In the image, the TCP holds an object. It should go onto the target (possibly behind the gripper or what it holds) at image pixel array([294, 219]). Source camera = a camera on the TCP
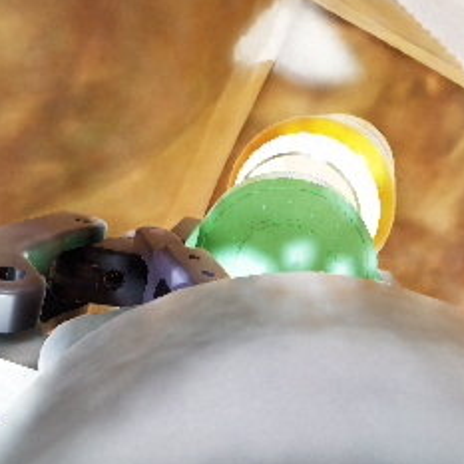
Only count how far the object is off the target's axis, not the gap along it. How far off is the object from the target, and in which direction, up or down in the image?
11 mm down
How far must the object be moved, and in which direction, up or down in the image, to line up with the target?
11 mm up
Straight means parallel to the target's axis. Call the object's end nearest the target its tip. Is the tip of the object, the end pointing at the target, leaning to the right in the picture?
No
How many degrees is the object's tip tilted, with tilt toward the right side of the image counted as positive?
-13°
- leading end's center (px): (283, 255)
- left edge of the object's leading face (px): (198, 255)
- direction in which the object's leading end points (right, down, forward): [0.01, -0.24, 0.97]
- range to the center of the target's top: 20.2 cm
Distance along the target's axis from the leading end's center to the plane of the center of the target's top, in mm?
Can't tell exactly from this far: probably 17 to 38 mm. A closer look would settle it.
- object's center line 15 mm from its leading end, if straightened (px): (274, 267)
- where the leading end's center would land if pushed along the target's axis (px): (294, 241)
